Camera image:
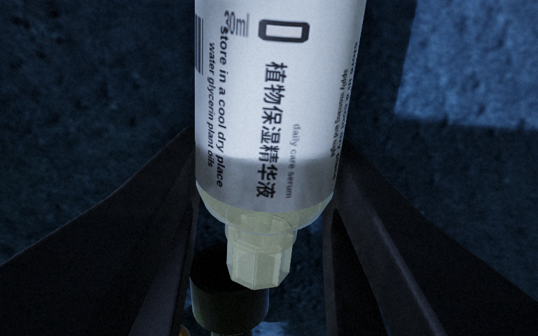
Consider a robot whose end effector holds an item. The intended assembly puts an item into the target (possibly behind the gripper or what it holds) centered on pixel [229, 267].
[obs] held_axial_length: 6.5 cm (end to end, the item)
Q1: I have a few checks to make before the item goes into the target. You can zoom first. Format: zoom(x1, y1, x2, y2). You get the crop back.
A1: zoom(90, 26, 400, 336)
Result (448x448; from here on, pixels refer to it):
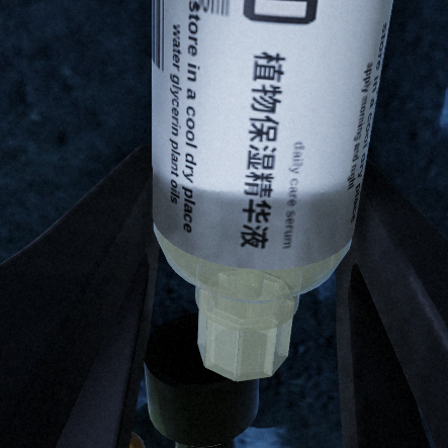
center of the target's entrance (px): (201, 348)
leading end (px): (242, 349)
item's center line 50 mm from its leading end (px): (269, 22)
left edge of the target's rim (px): (151, 350)
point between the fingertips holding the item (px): (253, 187)
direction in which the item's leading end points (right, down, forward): [-0.07, 0.87, 0.48]
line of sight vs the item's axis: 49.0°
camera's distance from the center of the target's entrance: 10.8 cm
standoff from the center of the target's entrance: 0.15 cm
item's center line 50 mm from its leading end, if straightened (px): (242, 22)
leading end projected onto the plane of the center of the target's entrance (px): (242, 356)
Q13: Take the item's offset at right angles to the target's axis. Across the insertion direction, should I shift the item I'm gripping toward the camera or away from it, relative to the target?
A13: I should shift it away from the camera.
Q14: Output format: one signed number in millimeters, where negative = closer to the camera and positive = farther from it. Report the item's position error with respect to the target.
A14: -2.2
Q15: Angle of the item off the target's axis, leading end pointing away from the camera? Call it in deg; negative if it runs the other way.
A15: -0.3
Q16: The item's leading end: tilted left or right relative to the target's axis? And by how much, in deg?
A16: left, 3.7°
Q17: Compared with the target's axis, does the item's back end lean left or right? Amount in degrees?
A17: right, 3.7°
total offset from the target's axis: 0.67 cm
